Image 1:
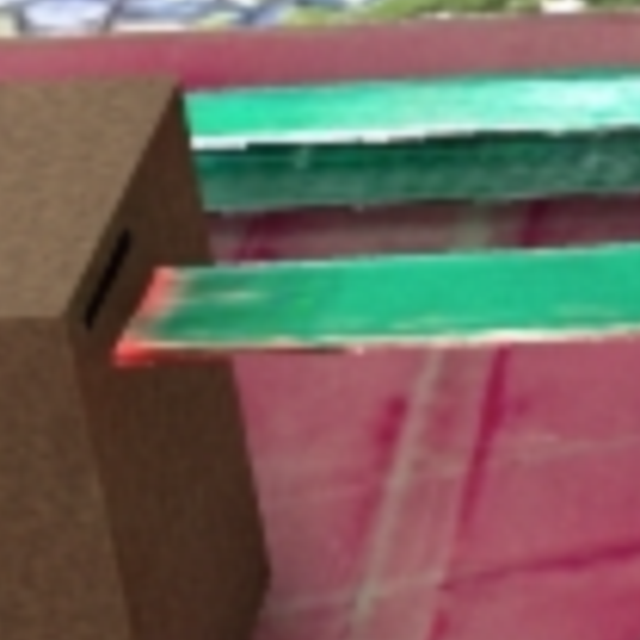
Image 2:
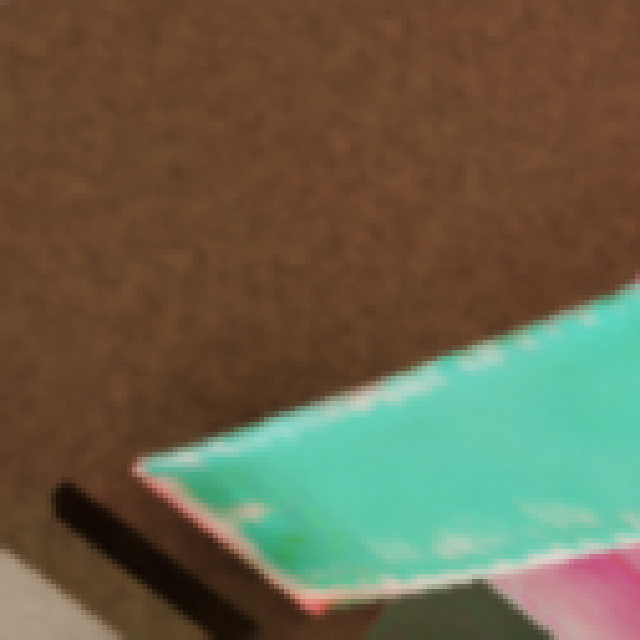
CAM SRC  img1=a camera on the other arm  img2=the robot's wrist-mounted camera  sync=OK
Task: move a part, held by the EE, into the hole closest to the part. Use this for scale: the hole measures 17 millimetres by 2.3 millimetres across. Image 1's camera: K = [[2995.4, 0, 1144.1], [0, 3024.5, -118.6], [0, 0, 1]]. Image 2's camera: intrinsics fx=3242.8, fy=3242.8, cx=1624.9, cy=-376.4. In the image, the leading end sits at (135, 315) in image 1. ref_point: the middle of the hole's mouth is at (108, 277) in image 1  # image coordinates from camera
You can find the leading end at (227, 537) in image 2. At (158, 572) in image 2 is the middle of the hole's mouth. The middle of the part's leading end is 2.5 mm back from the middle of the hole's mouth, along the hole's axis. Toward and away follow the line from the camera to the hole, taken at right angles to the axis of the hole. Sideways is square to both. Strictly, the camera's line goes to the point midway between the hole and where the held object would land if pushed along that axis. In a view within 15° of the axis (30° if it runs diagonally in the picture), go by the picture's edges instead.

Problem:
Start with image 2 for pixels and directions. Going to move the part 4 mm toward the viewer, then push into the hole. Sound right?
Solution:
No. Tilt the part's rear end 4° toward the top of the picture, pivoting on its leading end. Then make that move, and slide it straight in.
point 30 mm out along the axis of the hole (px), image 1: (413, 263)
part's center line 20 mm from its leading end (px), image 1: (335, 304)
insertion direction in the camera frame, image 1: [-1.00, 0.04, -0.03]
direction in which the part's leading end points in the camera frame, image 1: [-1.00, 0.06, 0.03]
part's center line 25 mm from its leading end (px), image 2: (362, 486)
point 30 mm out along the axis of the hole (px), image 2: (311, 477)
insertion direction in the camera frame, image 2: [-0.61, 0.39, 0.69]
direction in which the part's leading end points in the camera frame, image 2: [-0.63, 0.32, 0.71]
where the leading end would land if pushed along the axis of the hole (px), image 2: (215, 544)
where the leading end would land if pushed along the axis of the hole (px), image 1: (109, 316)
